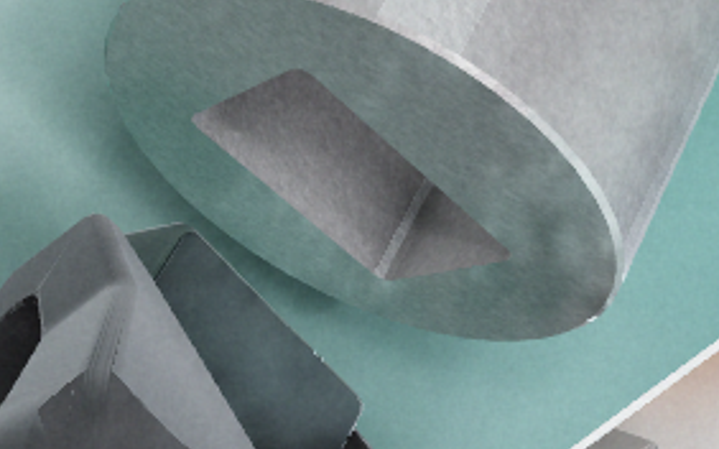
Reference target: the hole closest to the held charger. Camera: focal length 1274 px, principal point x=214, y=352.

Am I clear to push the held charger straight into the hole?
Not yet. Swing the held charger's rear end 6.3 degrees farther from the camera, pivoting on its leading end. Roll it 7.8 degrees counterclockwise, as seen from its rear end. Move the held charger 6 mm right and 8 mm closer to the camera. Then push it straight in.

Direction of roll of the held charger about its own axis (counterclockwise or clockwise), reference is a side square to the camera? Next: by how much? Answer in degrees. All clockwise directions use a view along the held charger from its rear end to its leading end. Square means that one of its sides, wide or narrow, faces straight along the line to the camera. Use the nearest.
29.7 degrees clockwise

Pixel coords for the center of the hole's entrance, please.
x=346, y=186

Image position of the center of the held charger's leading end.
x=217, y=320

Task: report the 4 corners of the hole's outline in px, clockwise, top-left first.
x=186, y=118, x=300, y=64, x=518, y=258, x=383, y=281

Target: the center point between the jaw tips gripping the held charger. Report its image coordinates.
x=178, y=340

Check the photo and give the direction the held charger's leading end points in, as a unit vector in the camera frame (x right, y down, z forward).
[0.46, -0.79, 0.41]

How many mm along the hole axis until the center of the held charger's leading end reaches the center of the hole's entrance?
20 mm

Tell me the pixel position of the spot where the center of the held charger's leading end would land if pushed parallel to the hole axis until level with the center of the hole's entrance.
x=293, y=188
